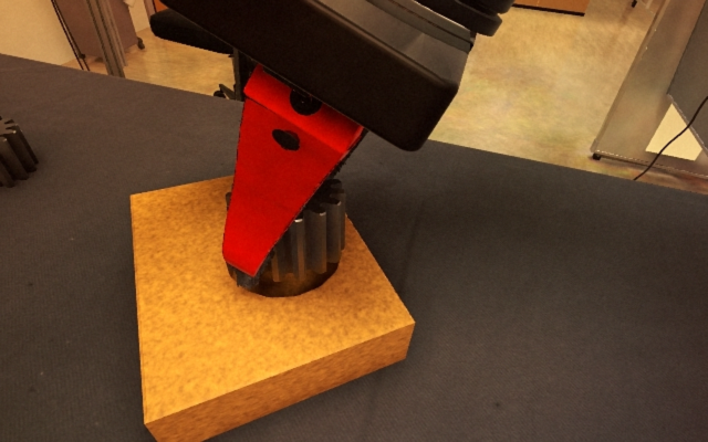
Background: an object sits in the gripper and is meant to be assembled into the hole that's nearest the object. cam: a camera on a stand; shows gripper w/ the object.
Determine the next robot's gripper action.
Tilt the object's top 10.1° nearer to the camera, pivoting on its lower end. Shift the object 2.6 mm to the left and 2.0 mm further from the camera. Then push it straight in.
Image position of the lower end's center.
[290, 246]
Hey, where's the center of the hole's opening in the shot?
[284, 251]
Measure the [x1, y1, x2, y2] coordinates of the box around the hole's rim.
[226, 213, 341, 297]
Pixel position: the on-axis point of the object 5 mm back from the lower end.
[289, 236]
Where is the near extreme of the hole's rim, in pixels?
[287, 297]
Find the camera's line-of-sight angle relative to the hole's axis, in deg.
43.5°
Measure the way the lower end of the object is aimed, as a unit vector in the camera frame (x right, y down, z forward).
[-0.03, 0.85, 0.53]
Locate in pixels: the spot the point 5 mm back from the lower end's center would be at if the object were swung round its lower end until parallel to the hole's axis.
[290, 237]
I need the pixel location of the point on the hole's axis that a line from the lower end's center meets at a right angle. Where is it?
[283, 243]
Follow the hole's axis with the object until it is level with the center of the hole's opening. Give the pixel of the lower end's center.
[291, 254]
